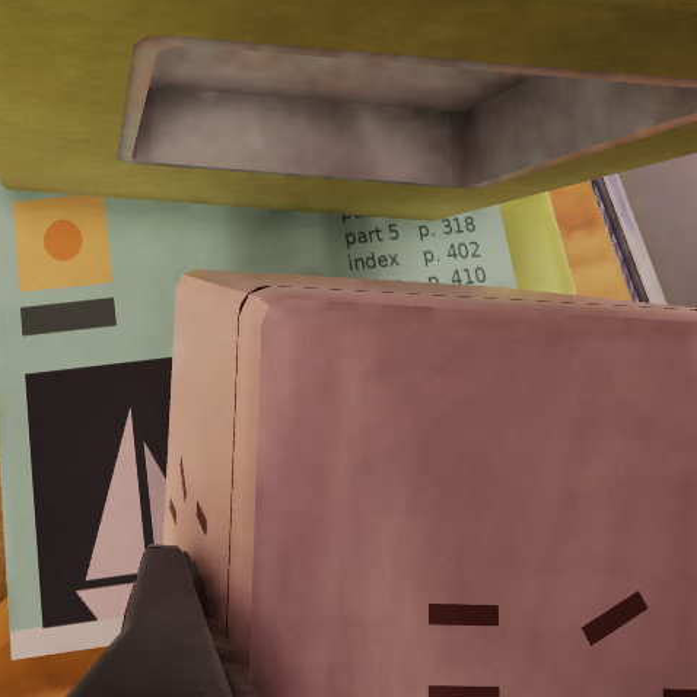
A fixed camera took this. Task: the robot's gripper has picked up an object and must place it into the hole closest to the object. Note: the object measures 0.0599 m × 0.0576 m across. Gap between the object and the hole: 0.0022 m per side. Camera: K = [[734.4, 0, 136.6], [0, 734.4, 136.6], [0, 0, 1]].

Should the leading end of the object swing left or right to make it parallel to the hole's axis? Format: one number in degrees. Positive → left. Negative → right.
1

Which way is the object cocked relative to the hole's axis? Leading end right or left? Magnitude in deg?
right, 1 degree

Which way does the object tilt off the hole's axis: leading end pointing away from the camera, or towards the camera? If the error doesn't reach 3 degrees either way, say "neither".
towards

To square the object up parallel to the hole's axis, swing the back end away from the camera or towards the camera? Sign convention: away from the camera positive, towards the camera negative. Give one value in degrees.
-5

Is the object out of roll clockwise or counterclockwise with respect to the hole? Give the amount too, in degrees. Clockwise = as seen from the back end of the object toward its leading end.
clockwise, 2 degrees

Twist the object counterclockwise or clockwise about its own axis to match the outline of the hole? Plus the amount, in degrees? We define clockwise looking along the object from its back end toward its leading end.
counterclockwise, 2 degrees
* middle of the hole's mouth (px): (359,136)
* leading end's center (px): (415,286)
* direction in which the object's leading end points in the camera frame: [0.06, -0.99, 0.15]
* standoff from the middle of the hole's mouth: 2.12 cm
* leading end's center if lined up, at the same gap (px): (359,283)
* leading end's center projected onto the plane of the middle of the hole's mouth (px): (412,138)
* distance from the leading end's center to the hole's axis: 0.76 cm
